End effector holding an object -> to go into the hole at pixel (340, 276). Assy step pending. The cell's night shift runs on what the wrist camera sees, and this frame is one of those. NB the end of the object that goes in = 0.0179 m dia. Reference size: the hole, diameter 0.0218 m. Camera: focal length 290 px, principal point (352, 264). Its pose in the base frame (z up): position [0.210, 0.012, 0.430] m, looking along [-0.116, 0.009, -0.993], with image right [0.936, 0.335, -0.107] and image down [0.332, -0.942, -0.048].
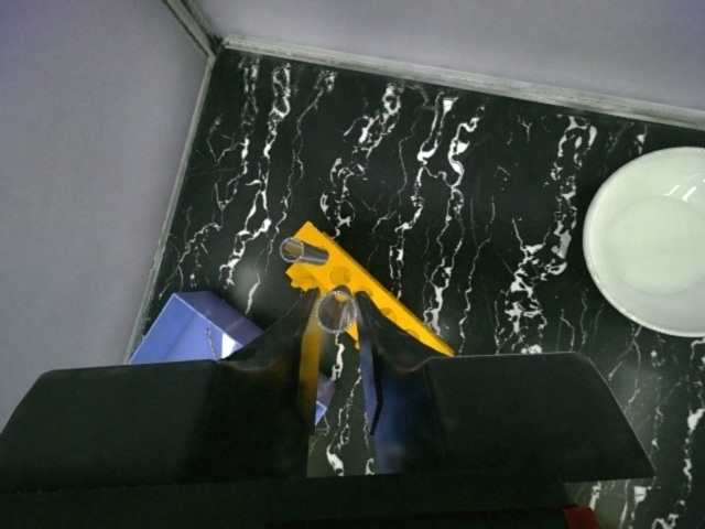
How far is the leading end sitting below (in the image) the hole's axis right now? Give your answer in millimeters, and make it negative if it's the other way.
18.0

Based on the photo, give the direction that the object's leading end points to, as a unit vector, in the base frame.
[-0.12, -0.05, -0.99]

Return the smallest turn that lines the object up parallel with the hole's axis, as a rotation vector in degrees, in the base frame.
[3, -7, 0]

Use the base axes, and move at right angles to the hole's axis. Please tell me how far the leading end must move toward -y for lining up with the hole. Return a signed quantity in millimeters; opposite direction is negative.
-16.2

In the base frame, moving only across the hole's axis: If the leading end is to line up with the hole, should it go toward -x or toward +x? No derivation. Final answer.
-x

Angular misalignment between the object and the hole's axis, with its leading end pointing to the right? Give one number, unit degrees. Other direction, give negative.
-7.3

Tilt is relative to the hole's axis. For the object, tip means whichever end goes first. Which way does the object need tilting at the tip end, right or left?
Right
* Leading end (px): (342, 293)
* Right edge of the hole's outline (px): (351, 276)
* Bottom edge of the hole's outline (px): (340, 286)
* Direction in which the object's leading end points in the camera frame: [-0.02, 0.05, 1.00]
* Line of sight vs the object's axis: 2.8°

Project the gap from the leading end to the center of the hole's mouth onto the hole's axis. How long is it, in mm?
Can't tell exactly from nearly end-on: probably 0 to 14 mm. A look from the side would help.
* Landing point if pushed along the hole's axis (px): (342, 293)
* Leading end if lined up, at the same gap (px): (340, 276)
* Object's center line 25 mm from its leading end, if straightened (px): (338, 294)
